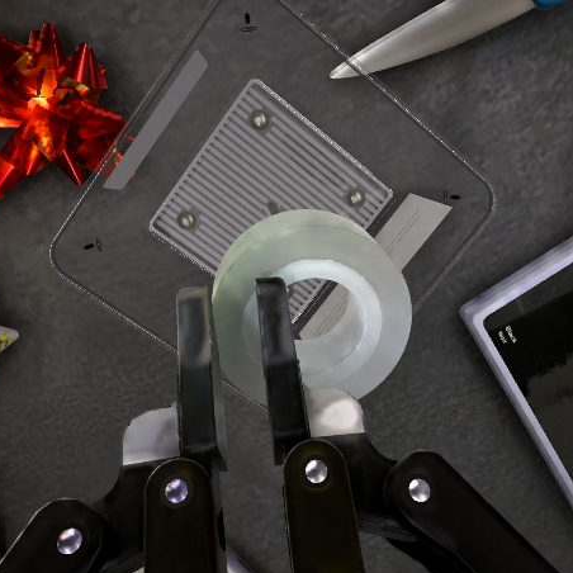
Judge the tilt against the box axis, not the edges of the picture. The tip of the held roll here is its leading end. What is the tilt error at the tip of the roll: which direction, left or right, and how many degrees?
Left, 2°
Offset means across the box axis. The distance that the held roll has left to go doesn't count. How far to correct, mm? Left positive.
7 mm
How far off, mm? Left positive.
-7 mm
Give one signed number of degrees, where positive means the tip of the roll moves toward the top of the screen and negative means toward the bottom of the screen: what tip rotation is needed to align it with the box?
-8
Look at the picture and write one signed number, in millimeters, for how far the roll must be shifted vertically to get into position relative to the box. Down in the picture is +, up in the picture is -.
-20 mm
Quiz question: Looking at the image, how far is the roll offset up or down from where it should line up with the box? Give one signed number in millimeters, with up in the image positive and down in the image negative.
-20 mm
